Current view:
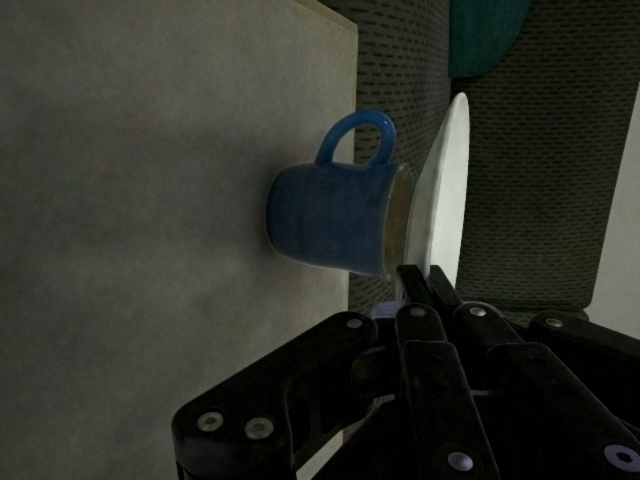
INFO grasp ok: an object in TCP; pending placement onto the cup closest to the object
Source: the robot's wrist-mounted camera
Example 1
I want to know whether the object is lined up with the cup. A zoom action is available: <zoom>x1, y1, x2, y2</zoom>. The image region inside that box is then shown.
<zoom>280, 130, 510, 360</zoom>
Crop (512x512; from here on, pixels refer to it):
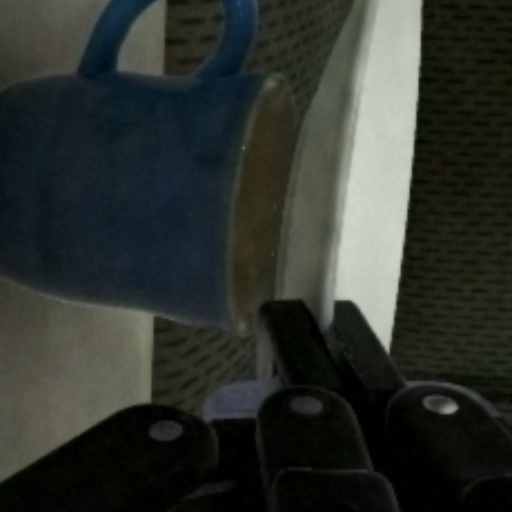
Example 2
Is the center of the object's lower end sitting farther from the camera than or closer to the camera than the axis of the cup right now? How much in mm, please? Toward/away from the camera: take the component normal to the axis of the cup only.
Hard to tell from this view: probably between 12.0 mm closer and 1.0 mm closer. I'd look again from closer, or from another side.
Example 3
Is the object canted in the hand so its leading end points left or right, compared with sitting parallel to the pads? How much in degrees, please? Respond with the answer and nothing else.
69° left
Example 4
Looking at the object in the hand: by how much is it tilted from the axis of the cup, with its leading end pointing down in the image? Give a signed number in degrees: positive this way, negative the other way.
0
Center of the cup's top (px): [267, 206]
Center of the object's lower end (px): [307, 242]
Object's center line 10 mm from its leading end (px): [352, 247]
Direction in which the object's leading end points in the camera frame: [-0.92, -0.11, 0.37]
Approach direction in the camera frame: [-0.92, -0.12, 0.37]
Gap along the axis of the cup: 11.3 mm
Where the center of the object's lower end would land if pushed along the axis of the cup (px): [258, 236]
